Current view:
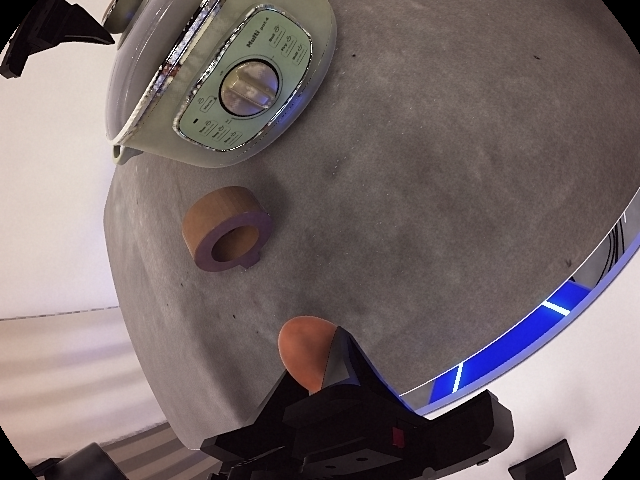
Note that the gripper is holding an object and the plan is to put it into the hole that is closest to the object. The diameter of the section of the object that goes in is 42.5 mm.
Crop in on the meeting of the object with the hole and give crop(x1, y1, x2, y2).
crop(130, 200, 390, 460)
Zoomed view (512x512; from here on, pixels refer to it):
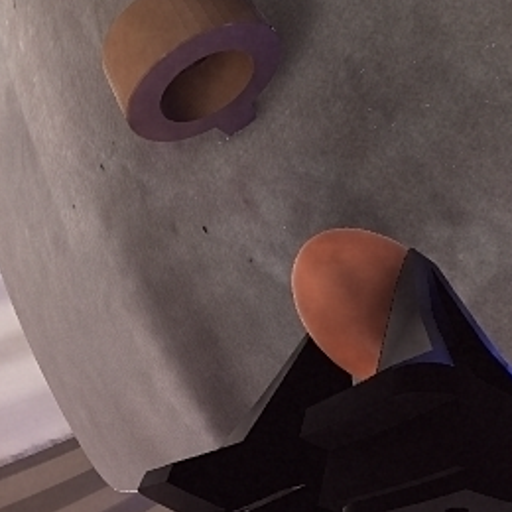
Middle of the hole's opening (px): (208, 87)
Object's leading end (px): (307, 242)
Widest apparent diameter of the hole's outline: 105 px
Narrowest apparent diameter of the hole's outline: 54 px
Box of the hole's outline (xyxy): [160, 50, 253, 122]
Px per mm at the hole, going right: 2.4
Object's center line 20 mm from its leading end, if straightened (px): (343, 293)
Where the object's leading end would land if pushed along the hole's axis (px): (194, 65)
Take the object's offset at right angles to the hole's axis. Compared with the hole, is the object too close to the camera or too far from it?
Too close
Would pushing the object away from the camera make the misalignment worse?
No
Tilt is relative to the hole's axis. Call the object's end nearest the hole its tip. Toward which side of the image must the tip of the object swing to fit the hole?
Right
